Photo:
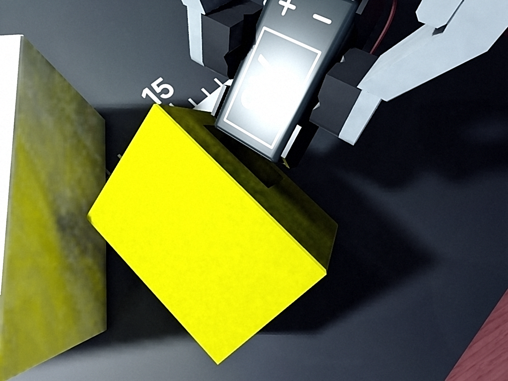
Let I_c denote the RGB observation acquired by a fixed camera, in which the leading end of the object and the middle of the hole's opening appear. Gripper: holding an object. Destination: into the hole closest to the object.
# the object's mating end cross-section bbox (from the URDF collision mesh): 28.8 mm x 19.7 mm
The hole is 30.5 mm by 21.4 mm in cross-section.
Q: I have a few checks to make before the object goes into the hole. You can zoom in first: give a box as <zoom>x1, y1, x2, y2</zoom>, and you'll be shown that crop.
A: <zoom>150, 0, 440, 290</zoom>
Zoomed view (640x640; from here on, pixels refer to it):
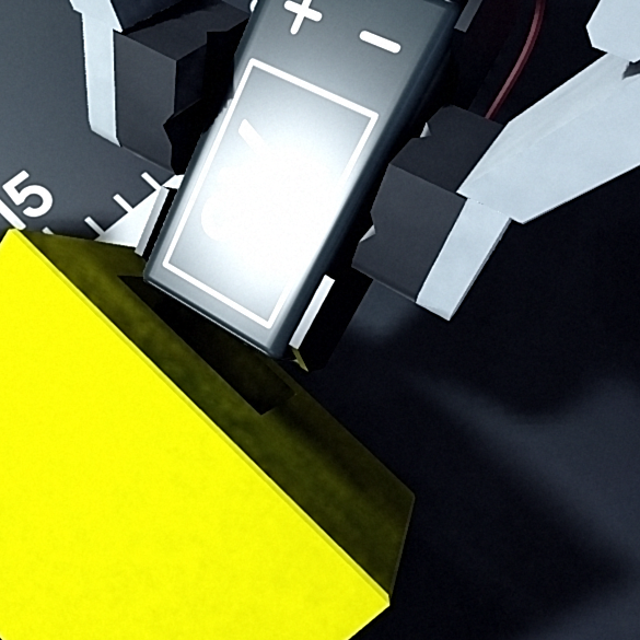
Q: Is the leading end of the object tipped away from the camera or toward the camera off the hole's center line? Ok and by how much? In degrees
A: 3° toward
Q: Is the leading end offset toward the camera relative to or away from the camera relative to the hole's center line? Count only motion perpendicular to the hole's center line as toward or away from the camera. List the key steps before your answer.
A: Leading end at (229, 326), hole at (213, 339)
Gap along the axis ≈ 4.1 mm
Pushed straight in, it lands at (213, 346)
Its miss has a component of 5.8 px toward the camera
Scale that way ≈ 1.84 px/mm
Offset = 5.8 / 1.84 = 3.2 mm
Final answer: Toward
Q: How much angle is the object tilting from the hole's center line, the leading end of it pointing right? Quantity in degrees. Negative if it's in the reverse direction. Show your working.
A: Leading end at (229, 326)
30 mm back along its center line: (321, 136)
If it were straight, that would be at (362, 164)
The difference has a component of 49.5 px left
At about 7.23 px/mm, that's 49.5 / 7.23 = 6.8 mm
Its back end leans asin(6.8 / 30) = 13° that way, so its leading end points right
Final answer: 13
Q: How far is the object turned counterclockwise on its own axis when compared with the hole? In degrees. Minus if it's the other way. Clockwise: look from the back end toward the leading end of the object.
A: -5
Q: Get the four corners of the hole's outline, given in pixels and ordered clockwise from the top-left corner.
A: (116, 275), (176, 278), (297, 394), (260, 415)
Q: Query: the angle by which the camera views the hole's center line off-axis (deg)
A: 73
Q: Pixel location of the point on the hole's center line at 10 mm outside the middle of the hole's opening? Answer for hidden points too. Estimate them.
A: (252, 291)
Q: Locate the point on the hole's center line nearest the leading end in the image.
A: (229, 320)
